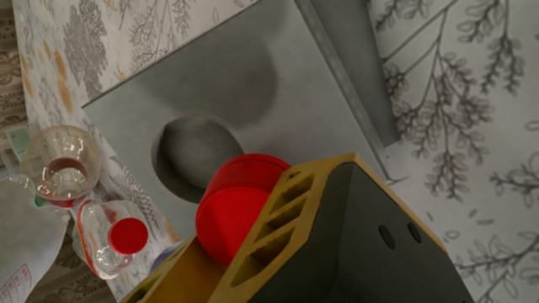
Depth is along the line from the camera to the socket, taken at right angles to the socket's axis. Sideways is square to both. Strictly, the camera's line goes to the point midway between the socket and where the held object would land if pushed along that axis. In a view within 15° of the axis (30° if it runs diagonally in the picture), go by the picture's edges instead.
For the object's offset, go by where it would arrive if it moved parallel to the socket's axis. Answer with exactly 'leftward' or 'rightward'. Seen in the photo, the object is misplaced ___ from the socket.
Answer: rightward
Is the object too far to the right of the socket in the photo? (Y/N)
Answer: Y
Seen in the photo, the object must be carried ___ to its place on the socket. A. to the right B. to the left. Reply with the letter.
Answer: B
